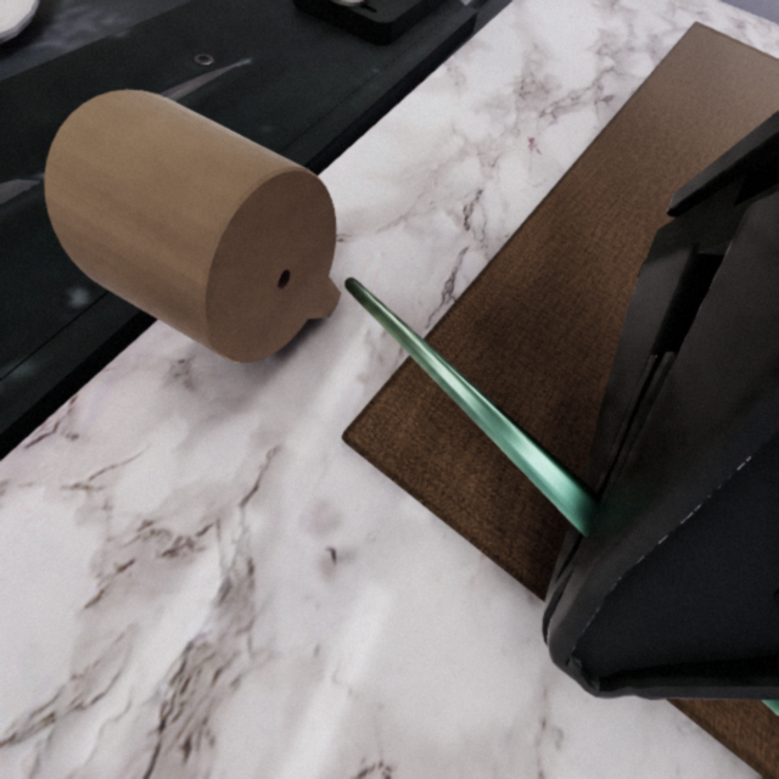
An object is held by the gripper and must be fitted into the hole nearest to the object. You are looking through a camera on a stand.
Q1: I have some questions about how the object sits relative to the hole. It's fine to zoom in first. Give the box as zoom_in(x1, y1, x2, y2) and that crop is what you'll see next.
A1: zoom_in(230, 160, 480, 410)
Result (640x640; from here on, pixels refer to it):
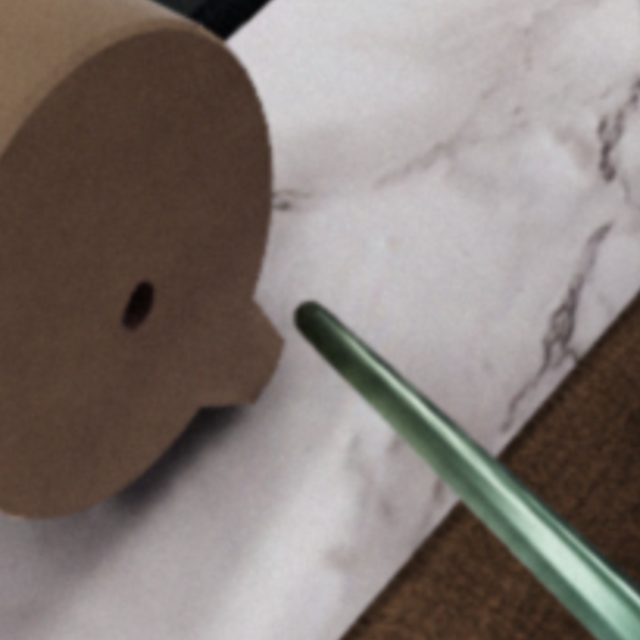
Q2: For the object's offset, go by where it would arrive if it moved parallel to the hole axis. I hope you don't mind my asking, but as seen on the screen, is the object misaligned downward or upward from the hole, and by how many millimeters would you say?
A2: Upward, 6.6 mm
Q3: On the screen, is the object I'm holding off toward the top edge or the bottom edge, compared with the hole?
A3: top
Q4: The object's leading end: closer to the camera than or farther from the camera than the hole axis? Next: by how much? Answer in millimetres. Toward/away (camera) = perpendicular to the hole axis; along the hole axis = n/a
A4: Closer, 3.1 mm
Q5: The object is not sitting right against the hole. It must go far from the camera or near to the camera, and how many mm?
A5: Far from the camera, by 3.1 mm.
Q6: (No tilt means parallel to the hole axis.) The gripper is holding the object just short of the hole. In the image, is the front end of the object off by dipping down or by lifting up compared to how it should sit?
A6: up
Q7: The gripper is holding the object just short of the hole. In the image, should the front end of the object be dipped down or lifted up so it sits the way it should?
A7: down
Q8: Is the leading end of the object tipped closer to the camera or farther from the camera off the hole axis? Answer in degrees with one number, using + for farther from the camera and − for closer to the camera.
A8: 6
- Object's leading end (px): [299, 307]
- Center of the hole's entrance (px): [139, 306]
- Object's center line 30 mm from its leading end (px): [551, 546]
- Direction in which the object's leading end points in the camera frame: [-0.70, -0.70, 0.13]
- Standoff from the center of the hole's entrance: 15.2 mm
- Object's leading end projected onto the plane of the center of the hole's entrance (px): [151, 229]
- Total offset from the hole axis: 7.3 mm
